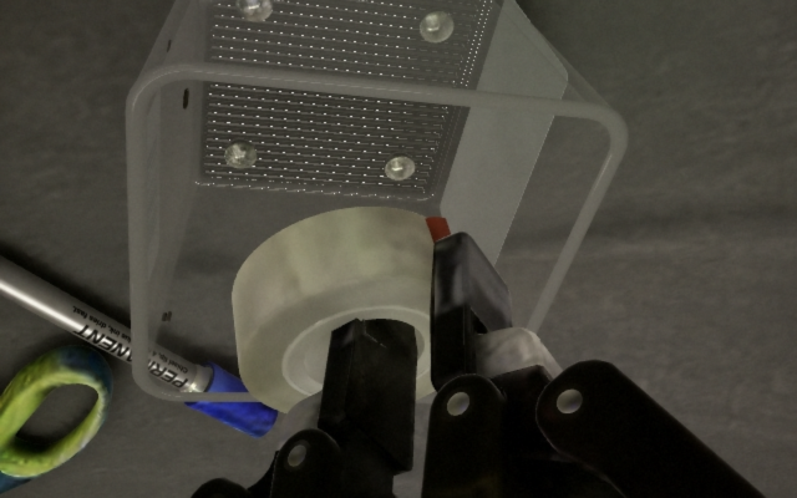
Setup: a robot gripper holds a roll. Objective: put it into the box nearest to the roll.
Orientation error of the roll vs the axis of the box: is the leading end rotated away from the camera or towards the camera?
Towards
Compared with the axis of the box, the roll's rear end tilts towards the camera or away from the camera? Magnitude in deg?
Away, 6 deg
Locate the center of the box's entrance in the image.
(360,273)
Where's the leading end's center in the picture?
(353,283)
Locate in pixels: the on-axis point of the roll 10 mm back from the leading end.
(361,318)
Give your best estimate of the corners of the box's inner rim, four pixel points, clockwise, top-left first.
(143,75), (626,122), (496,397), (146,394)
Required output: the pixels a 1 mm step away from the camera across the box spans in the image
3.0
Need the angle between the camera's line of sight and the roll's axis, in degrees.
53 deg
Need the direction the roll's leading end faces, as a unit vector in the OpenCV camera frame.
[-0.20, -0.75, 0.63]
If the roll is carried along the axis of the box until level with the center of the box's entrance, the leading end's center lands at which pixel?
(352,274)
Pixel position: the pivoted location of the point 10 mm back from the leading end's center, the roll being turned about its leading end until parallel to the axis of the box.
(358,316)
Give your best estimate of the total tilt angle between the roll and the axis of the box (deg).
7 deg
